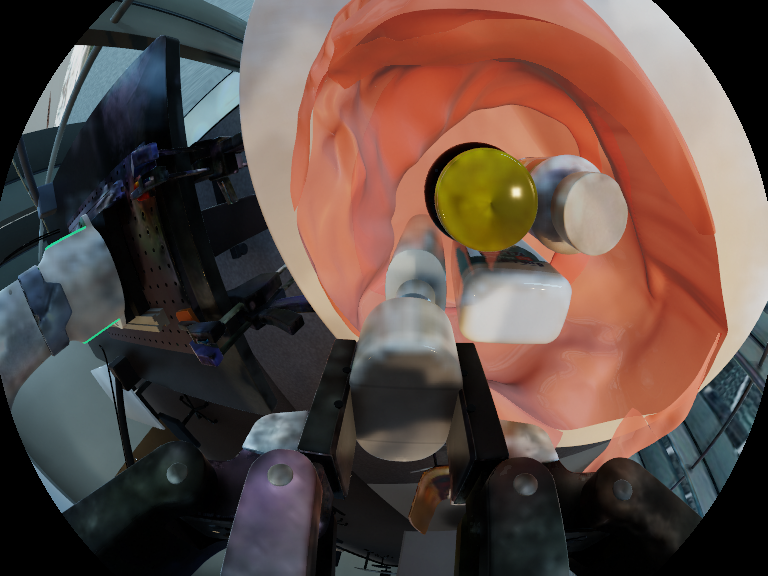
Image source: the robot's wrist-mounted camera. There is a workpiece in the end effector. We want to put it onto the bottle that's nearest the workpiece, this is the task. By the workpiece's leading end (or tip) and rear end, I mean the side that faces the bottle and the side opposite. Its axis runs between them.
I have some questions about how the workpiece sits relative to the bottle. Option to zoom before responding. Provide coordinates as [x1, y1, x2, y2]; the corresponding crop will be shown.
[270, 200, 500, 430]
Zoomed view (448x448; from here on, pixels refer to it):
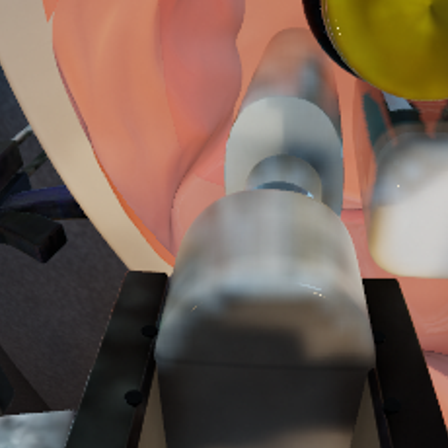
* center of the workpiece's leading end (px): (262, 321)
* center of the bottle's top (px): (279, 219)
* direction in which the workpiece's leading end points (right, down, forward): [0.07, -0.40, 0.91]
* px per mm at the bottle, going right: 4.7
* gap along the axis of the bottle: 34 mm
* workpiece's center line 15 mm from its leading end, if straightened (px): (250, 394)
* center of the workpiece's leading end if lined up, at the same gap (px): (262, 329)
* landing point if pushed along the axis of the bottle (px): (279, 213)
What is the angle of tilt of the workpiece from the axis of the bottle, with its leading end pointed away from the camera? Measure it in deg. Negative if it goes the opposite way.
2.0
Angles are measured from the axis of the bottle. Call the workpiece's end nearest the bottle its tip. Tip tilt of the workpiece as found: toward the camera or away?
As found, the tip is tilted 2.0° away from the camera.
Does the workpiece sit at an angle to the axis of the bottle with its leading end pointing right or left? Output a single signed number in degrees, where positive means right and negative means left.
-5.1
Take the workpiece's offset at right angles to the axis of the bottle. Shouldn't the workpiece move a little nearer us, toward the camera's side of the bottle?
No
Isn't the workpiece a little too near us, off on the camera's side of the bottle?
Yes
